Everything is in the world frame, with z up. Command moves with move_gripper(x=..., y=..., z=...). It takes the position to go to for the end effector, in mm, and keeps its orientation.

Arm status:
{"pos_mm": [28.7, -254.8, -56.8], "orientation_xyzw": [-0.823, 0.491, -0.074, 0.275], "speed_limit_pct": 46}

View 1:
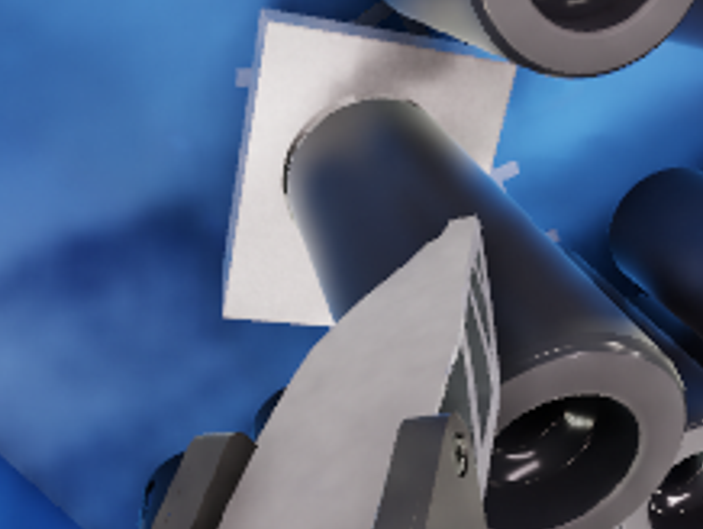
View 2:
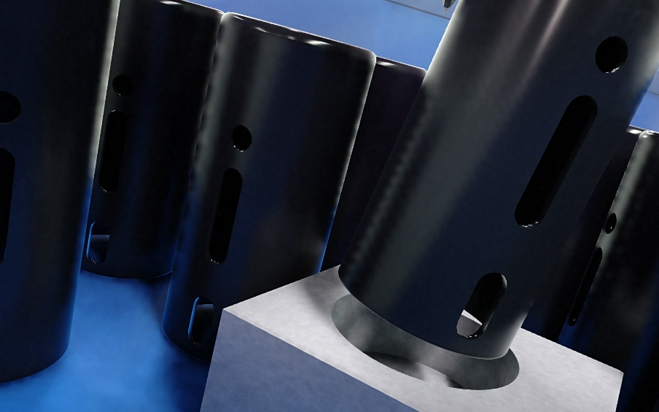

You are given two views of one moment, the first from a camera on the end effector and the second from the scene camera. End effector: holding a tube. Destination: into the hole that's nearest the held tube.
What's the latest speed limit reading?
46%
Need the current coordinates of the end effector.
[28.7, -254.8, -56.8]
